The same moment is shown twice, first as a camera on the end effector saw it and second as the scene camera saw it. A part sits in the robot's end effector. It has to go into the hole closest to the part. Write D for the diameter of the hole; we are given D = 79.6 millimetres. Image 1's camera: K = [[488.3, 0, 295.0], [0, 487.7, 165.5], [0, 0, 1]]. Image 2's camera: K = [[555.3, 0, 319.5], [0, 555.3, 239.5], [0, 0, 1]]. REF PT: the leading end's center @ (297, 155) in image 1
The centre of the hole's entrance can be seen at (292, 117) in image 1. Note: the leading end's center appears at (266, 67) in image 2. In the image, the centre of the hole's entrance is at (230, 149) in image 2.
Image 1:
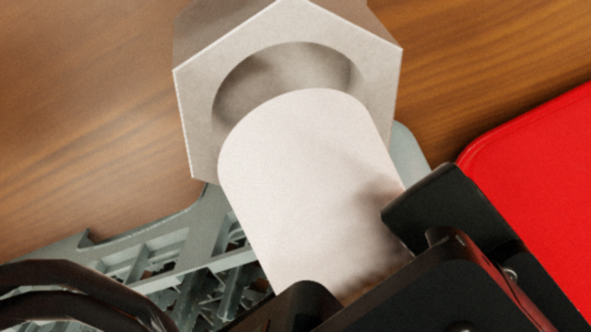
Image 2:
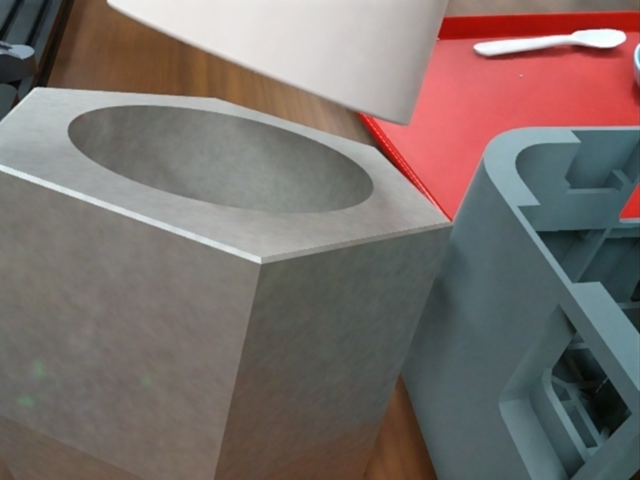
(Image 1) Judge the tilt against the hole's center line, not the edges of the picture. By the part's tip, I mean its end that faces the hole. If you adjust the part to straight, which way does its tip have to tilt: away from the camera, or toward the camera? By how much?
Away from the camera, 8.0 degrees

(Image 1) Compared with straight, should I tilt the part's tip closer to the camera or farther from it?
Farther from the camera.

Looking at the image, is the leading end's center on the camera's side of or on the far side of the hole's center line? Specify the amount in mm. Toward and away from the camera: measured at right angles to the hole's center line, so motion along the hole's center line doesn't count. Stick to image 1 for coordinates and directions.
6 mm to the far side

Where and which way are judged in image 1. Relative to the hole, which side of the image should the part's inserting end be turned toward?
Right

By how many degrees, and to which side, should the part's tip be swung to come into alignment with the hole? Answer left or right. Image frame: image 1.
6.2 degrees, right
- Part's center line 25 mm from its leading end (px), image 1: (316, 193)
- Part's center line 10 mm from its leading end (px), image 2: (280, 27)
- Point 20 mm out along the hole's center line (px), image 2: (243, 75)
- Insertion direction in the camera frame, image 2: [-0.23, 0.89, 0.40]
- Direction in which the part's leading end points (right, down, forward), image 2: [-0.37, 0.88, 0.28]
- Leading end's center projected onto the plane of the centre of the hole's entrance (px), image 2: (248, 158)
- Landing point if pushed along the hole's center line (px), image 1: (289, 127)

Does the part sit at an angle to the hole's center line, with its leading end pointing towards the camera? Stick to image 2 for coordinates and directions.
Yes

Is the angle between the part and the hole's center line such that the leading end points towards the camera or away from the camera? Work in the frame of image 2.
Towards
